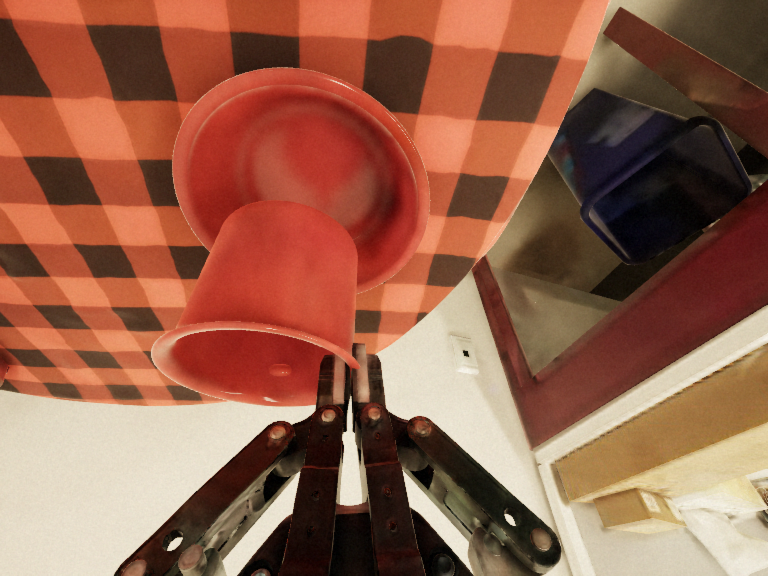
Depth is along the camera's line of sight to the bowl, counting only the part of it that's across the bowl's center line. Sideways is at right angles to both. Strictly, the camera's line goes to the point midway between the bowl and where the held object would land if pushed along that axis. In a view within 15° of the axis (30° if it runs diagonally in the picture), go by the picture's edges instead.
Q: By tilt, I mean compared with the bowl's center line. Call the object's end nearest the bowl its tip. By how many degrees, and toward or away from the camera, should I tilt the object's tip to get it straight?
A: 9.4 degrees, away from the camera.

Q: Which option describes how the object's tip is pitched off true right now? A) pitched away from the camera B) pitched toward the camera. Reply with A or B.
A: B

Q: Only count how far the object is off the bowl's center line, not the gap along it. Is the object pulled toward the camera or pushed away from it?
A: pushed

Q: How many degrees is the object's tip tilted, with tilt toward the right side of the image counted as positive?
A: -2.5°

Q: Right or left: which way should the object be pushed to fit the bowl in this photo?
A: It should be pushed to the right.

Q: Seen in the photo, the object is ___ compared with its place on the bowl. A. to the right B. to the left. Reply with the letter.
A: B

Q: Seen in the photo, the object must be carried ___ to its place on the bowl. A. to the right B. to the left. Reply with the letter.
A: A
